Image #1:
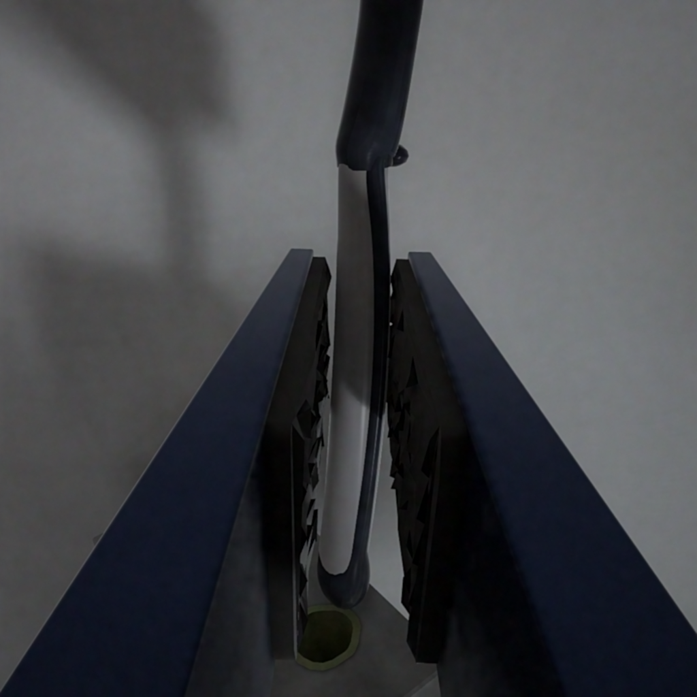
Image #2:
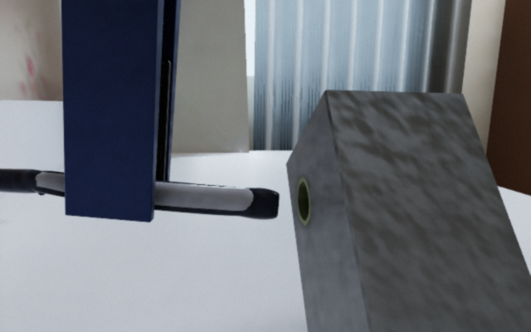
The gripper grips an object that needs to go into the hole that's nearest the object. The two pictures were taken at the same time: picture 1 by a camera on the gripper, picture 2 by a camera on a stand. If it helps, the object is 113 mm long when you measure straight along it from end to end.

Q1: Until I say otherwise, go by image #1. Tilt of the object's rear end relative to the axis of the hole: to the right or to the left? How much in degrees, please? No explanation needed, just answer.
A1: Right, 11 degrees
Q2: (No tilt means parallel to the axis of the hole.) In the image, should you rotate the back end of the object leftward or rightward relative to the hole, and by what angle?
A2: Leftward, 11°
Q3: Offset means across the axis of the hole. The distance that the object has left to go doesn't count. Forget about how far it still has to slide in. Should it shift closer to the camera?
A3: Yes
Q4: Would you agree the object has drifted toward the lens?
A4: No
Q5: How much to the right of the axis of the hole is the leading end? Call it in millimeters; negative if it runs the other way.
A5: +5.5
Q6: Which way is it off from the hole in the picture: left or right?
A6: Right
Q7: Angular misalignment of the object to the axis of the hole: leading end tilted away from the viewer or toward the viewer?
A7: Away
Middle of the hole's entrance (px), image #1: (322, 634)
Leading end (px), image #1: (342, 593)
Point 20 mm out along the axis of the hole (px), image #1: (303, 552)
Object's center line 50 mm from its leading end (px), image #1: (355, 364)
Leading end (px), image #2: (278, 205)
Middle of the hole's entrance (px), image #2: (303, 201)
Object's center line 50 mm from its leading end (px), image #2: (131, 190)
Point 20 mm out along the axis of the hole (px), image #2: (243, 203)
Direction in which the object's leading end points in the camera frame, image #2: [1.00, 0.10, 0.01]
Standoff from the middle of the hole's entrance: 7.2 mm
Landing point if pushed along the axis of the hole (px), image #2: (298, 204)
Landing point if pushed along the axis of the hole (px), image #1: (348, 621)
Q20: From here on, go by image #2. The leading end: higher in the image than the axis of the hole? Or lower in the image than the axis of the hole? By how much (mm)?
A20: Lower, 1.1 mm
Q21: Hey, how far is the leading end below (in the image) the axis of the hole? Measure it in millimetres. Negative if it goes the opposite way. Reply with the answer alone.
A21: +1.1
